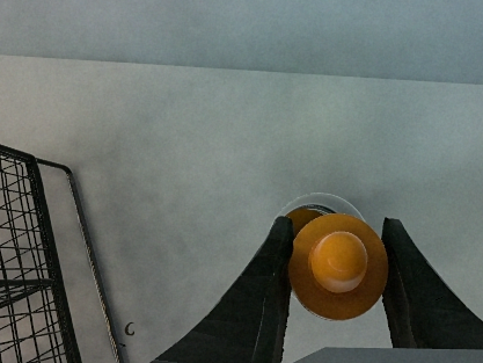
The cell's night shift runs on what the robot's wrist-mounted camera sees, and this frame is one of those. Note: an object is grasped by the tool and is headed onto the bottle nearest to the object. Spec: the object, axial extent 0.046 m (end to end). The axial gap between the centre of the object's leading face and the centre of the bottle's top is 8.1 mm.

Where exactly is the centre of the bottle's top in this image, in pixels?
[304, 244]

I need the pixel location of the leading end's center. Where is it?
[335, 268]

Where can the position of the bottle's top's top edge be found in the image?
[304, 208]

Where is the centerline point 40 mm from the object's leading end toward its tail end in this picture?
[343, 258]

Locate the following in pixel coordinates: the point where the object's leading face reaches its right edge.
[382, 268]

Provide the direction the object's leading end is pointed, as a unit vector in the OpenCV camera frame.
[0.00, 0.42, 0.91]

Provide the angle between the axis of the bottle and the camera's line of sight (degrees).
6°

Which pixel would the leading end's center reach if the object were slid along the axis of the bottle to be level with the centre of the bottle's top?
[336, 267]

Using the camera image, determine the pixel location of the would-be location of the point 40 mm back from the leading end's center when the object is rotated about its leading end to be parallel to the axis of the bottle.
[329, 275]

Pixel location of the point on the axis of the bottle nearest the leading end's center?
[301, 244]

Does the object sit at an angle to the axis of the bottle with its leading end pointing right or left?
Left

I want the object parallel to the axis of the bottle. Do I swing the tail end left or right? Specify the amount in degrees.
Left, 5°

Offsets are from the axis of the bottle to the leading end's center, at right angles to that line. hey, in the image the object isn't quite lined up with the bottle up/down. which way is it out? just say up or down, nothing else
down

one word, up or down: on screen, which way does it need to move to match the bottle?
up

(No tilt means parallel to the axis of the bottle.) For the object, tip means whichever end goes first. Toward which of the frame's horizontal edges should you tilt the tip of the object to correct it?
Toward the top edge

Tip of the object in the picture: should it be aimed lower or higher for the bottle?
higher

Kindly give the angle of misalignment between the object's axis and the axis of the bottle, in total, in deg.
7°
